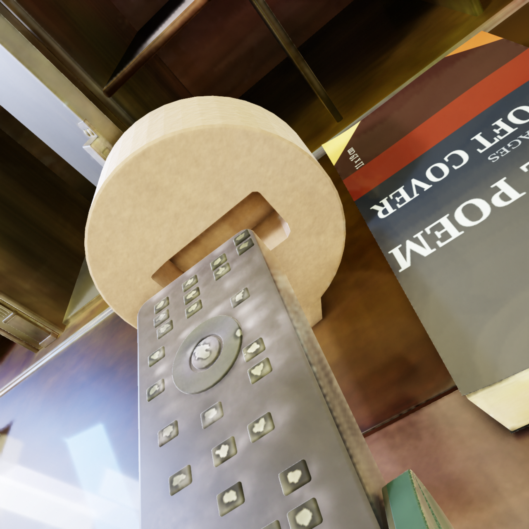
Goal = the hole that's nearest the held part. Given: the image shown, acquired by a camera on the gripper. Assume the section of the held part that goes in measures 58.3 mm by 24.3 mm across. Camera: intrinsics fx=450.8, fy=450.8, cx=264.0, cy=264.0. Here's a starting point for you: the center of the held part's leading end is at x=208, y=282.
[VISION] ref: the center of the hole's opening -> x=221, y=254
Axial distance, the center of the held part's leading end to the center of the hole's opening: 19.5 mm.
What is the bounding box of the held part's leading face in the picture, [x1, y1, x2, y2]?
[139, 225, 275, 332]
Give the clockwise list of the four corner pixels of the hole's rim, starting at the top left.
x=148, y=276, x=256, y=188, x=295, y=232, x=192, y=310
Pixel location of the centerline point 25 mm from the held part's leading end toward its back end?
x=217, y=321
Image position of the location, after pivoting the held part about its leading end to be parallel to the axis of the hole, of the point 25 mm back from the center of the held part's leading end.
x=213, y=322
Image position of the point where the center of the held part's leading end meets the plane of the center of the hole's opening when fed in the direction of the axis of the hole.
x=205, y=257
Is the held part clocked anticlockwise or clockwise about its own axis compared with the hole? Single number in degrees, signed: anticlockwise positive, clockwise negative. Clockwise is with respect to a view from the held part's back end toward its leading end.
-3
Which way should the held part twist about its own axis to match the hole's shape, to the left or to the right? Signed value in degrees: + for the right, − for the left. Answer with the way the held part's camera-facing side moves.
-3
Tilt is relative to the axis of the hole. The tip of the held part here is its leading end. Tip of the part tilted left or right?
Left
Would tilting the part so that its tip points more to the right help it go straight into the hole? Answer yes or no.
yes
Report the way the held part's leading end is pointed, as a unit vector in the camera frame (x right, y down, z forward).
[-0.23, -0.55, 0.80]
